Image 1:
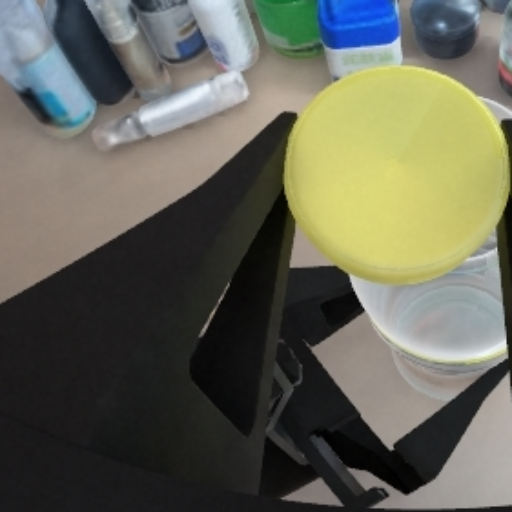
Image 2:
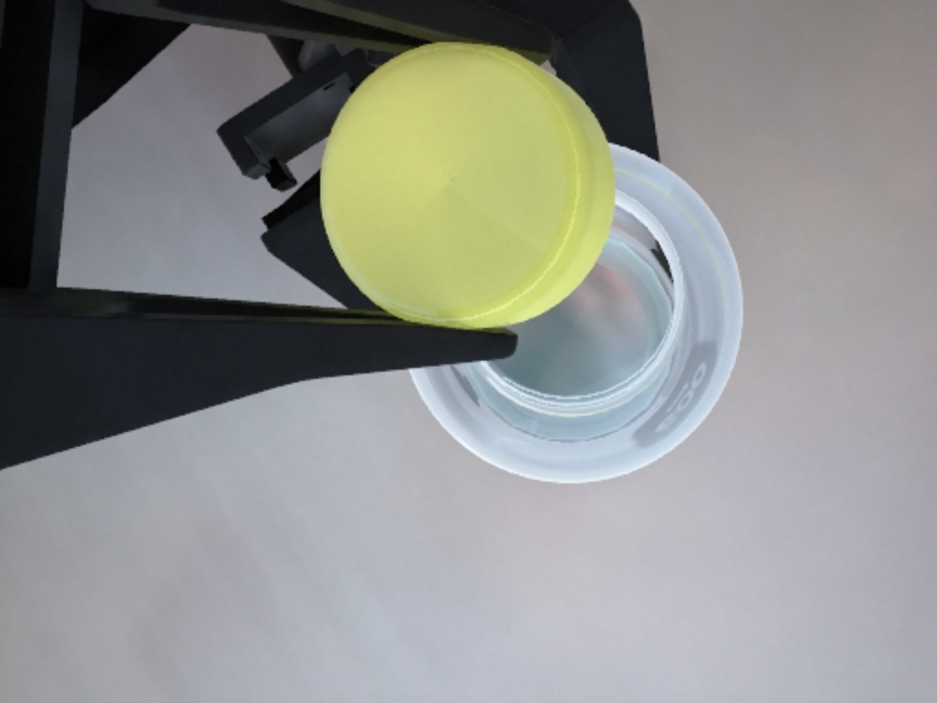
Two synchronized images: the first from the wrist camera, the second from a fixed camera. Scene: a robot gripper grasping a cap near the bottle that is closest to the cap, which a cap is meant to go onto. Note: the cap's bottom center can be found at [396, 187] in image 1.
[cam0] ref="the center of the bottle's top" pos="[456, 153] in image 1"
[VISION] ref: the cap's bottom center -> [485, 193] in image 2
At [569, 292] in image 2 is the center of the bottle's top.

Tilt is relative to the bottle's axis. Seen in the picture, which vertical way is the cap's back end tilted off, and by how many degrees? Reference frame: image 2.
Down, 4°

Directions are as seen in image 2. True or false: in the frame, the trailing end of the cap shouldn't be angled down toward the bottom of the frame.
True

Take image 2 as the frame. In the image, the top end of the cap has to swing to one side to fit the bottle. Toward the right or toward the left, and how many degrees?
Toward the right, 14°

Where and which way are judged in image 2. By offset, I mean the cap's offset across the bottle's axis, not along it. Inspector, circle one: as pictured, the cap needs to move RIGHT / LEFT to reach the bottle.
Right

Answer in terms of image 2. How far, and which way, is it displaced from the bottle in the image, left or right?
13.0 mm left

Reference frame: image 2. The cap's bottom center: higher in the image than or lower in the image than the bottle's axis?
Higher

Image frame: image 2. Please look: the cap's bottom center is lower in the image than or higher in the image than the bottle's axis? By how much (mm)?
14.6 mm higher
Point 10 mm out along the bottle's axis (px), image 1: [456, 130]
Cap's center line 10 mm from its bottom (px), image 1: [396, 174]
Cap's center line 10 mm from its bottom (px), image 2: [464, 189]
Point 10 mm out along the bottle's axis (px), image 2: [569, 287]
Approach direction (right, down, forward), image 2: [0.08, 0.03, 1.00]
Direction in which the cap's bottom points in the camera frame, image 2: [0.32, -0.04, 0.94]
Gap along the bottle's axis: 11.1 mm
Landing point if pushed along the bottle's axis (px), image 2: [490, 204]
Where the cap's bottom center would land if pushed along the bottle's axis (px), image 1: [401, 209]

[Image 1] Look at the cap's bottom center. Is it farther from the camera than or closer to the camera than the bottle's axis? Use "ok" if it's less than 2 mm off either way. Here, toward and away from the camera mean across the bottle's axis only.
Closer

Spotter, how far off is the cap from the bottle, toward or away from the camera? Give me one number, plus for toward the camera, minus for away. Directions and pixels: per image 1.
+13.7 mm

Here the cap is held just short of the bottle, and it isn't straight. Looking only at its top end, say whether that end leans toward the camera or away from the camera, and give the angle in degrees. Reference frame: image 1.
Toward the camera, 14°

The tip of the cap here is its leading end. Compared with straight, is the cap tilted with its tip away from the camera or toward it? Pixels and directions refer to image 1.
It's tilted with its tip away from the camera.
